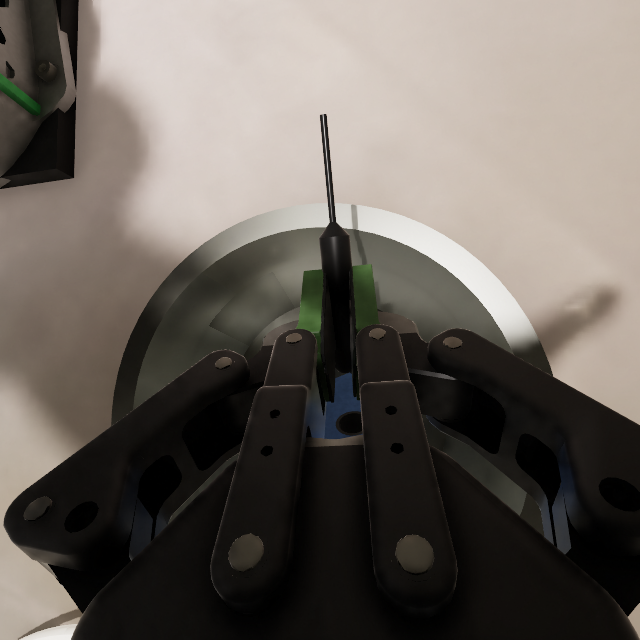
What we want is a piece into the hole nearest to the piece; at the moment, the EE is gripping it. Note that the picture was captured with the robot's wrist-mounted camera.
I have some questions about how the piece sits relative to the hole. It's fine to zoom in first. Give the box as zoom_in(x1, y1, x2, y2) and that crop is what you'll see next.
zoom_in(260, 290, 480, 510)
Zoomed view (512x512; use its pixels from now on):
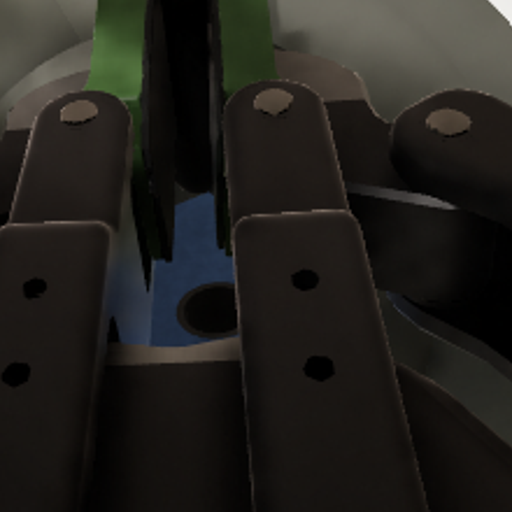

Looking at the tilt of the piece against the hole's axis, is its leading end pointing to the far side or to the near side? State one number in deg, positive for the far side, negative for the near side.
-15

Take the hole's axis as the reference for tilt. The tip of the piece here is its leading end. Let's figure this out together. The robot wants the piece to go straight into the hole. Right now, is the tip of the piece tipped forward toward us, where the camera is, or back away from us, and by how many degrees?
Forward toward us, 15 degrees.

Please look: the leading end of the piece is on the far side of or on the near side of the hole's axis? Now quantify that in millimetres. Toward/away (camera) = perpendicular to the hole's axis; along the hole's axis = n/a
Near side, 0.5 mm

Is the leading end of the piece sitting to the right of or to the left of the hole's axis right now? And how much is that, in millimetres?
Left, 0.1 mm
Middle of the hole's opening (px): (217, 309)
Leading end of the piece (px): (200, 187)
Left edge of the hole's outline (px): (183, 313)
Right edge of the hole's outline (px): (251, 305)
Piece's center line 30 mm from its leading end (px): (184, 5)
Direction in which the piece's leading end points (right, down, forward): [0.10, 0.97, 0.20]
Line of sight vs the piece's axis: 71 degrees
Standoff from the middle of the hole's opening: 26.2 mm
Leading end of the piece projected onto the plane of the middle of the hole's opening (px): (216, 311)
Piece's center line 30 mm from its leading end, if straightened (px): (179, 19)
